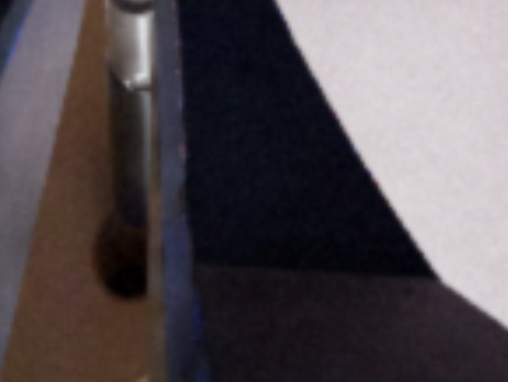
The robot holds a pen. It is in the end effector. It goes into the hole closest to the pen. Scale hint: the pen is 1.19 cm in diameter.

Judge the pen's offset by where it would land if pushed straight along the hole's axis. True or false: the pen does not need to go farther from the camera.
True

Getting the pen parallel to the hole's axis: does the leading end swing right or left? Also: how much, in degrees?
left, 1°

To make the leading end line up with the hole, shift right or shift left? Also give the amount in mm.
left, 2.8 mm

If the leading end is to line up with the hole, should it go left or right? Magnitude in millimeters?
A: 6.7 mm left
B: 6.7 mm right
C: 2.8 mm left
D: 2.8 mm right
C

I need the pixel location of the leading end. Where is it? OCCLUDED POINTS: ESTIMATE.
[145, 193]

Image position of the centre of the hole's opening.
[131, 251]

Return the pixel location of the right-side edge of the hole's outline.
[167, 247]

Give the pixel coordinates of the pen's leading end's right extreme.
[178, 189]

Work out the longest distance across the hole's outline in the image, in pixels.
89 px

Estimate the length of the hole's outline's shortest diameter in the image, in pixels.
71 px

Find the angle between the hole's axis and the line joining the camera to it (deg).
23°

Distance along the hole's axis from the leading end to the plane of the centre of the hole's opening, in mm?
0.6 mm

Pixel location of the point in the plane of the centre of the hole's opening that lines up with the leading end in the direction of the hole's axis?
[146, 194]
